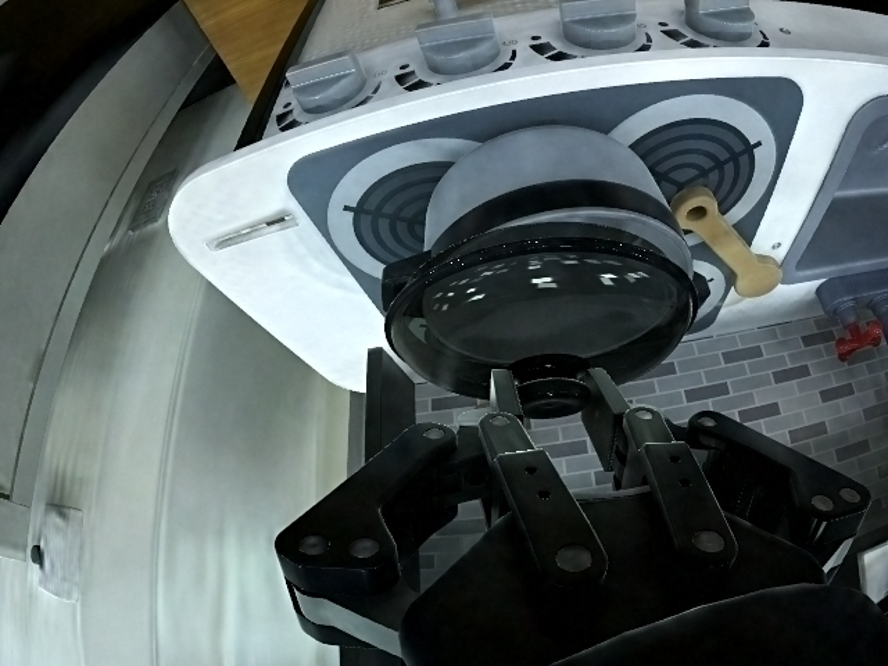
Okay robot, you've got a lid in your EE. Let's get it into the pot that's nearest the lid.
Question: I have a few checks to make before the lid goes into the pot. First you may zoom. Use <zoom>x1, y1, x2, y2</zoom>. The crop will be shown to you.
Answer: <zoom>200, 30, 740, 570</zoom>
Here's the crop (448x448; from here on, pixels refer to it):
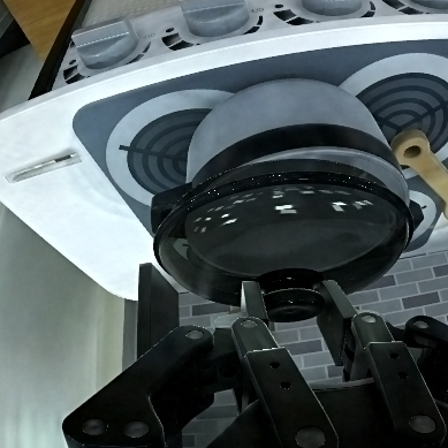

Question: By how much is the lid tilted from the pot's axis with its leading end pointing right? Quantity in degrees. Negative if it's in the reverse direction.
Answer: +3

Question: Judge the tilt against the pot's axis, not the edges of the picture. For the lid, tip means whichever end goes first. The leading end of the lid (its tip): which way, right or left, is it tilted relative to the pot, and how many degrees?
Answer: Right, 3°

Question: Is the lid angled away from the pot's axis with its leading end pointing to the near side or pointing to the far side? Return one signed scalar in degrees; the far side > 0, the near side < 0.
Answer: -1

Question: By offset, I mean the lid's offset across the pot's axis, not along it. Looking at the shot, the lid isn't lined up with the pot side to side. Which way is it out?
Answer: Left

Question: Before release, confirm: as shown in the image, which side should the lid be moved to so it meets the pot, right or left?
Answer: Right

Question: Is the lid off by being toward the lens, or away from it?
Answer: Toward the lens, 24 mm.

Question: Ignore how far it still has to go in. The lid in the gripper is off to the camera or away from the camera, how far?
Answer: To the camera, 24 mm.
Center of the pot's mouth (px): (300, 229)
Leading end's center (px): (283, 234)
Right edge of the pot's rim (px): (404, 210)
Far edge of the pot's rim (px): (306, 272)
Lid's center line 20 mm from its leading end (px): (287, 273)
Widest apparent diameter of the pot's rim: 216 px
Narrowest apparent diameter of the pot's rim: 115 px
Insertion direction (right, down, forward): [-0.04, -0.88, 0.48]
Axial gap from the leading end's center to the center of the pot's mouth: 14 mm
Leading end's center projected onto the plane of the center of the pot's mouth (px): (279, 209)
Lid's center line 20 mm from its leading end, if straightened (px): (289, 272)
